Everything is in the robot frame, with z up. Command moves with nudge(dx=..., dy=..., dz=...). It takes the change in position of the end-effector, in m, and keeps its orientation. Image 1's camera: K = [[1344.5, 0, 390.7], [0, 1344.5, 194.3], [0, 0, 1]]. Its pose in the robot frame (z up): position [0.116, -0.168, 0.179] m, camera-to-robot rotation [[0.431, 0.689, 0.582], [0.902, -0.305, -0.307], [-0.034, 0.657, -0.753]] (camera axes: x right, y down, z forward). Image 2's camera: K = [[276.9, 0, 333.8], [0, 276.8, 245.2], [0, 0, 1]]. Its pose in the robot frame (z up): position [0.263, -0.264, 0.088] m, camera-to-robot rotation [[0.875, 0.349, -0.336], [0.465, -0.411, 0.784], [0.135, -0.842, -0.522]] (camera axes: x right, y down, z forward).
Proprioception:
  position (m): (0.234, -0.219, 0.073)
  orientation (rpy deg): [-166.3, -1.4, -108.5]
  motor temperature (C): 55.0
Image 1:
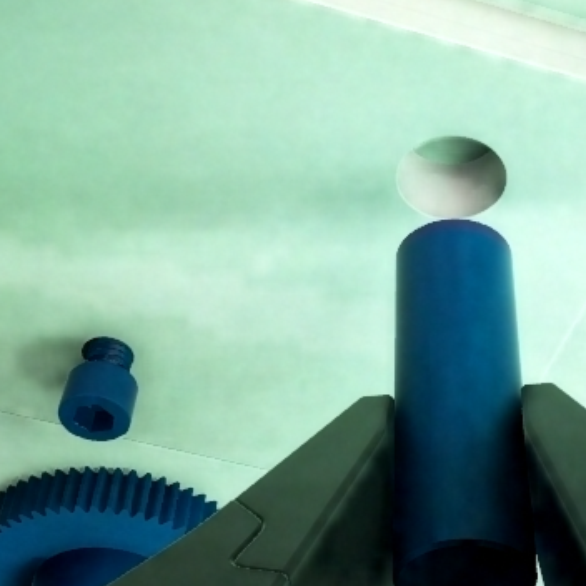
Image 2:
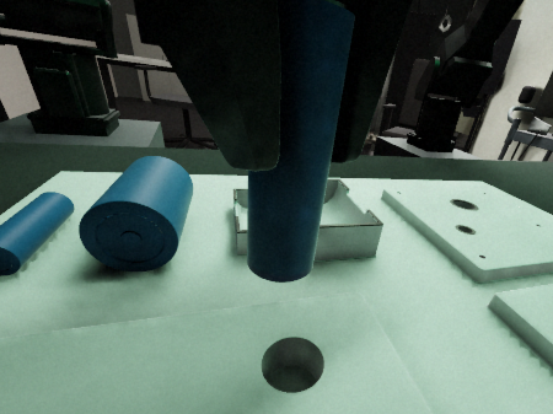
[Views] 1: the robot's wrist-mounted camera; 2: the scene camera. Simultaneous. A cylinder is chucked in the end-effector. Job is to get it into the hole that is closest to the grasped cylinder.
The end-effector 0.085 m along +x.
nudge(dx=0.085, dy=0.000, dz=0.000)
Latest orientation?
[-166.3, -1.4, -108.5]
